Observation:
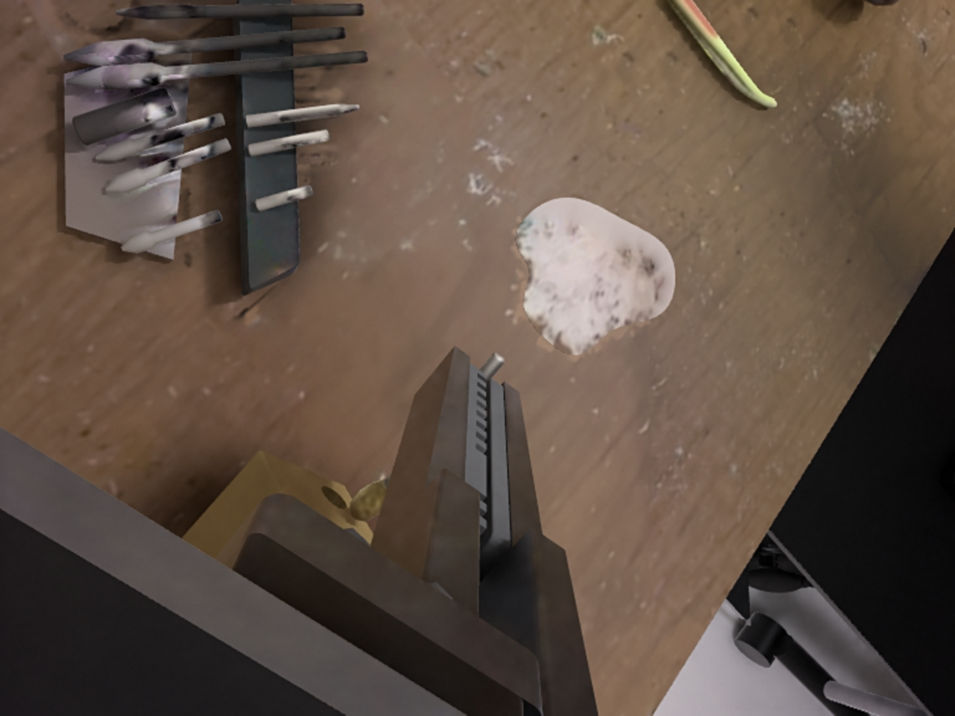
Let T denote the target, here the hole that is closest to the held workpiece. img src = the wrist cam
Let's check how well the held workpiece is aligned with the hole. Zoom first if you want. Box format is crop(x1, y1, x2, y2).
crop(290, 480, 420, 610)
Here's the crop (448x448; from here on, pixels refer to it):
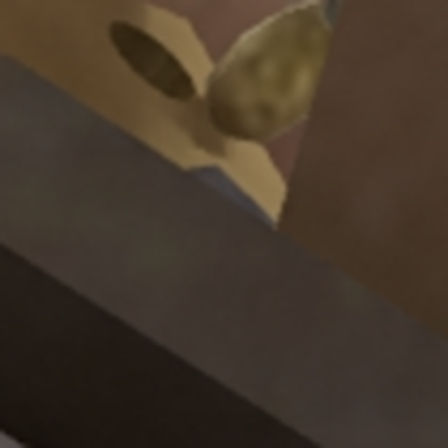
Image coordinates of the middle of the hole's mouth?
(152, 61)
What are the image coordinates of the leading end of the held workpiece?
(228, 126)
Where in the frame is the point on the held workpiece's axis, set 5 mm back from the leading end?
(277, 69)
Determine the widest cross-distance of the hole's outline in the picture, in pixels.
112
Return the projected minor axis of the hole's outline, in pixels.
38
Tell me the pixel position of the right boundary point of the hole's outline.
(195, 99)
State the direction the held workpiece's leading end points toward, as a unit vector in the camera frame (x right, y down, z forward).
[-0.60, 0.71, 0.35]
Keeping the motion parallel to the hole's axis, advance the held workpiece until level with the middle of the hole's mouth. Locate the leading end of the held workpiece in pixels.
(212, 144)
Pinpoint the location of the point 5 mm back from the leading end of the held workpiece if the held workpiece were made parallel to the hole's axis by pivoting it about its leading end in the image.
(285, 64)
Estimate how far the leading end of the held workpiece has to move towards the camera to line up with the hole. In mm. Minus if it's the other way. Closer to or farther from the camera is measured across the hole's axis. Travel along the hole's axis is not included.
-3.6
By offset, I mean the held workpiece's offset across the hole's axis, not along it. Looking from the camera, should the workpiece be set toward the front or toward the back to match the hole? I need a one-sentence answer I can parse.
It should be set toward the back.
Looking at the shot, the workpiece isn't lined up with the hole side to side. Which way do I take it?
Left
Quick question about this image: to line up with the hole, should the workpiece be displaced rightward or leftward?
It should be displaced leftward.
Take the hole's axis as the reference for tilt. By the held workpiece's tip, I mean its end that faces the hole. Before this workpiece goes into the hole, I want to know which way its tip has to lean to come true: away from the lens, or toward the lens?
Toward the lens
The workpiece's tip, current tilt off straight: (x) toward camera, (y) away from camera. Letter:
y
